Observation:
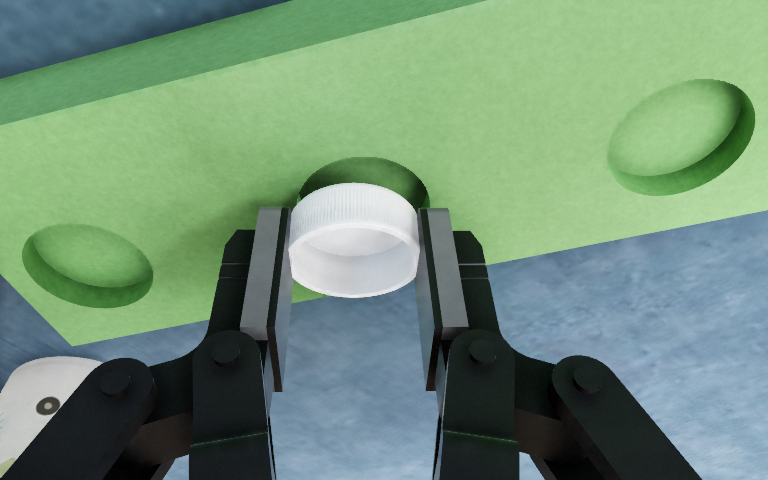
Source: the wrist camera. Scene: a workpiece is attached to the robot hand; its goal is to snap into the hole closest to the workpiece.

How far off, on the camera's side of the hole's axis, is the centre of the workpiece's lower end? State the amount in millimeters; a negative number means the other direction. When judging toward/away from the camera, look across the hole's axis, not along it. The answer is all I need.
-0.3

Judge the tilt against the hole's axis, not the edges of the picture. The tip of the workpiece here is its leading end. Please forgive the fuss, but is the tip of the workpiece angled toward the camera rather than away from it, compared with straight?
Yes

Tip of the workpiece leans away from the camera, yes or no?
No

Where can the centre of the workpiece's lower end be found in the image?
x=354, y=218

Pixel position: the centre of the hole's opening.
x=363, y=209

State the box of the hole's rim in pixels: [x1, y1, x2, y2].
[296, 156, 430, 255]

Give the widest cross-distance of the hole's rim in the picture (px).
133

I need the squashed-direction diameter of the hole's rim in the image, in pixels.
99

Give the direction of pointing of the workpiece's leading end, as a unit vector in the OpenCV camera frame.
[-0.03, -0.83, 0.56]

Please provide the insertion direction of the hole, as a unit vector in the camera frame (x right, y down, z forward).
[-0.03, -0.70, 0.71]

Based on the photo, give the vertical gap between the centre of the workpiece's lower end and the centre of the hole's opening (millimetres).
3.0

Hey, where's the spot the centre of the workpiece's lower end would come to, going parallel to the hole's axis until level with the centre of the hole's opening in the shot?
x=354, y=210
